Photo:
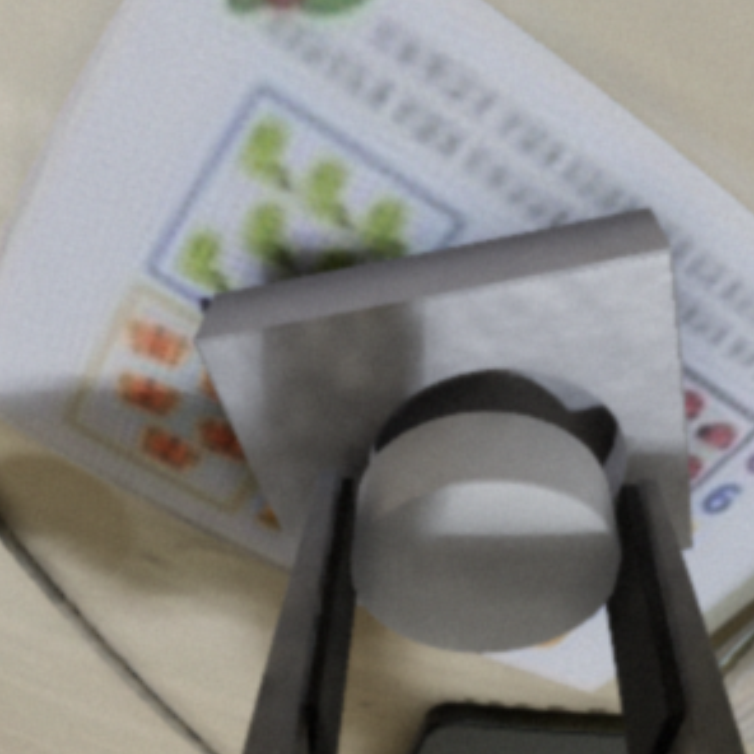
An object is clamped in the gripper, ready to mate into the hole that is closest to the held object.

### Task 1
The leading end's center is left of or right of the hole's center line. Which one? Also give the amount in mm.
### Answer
3.8 mm left

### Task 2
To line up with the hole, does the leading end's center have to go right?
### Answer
yes

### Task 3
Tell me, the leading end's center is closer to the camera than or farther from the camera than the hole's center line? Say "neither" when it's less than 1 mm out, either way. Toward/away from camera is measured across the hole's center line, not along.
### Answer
farther

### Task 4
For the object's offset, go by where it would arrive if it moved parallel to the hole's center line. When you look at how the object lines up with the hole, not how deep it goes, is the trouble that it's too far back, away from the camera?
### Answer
Yes

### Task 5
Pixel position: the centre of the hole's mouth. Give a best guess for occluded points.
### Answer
[499, 473]

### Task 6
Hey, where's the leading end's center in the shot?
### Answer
[483, 508]

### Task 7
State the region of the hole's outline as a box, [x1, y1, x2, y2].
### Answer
[369, 368, 626, 557]

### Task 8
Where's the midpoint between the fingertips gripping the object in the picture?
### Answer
[486, 530]

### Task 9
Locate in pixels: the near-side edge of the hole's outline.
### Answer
[491, 369]

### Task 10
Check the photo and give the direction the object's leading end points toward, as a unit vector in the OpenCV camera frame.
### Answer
[-0.02, -0.44, 0.90]

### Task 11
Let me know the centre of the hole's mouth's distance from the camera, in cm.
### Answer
17.3 cm

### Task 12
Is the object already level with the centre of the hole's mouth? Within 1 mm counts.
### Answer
no

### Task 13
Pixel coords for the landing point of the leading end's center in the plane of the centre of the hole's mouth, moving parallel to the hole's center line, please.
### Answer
[482, 490]

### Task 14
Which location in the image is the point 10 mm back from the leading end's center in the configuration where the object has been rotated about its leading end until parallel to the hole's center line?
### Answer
[485, 543]
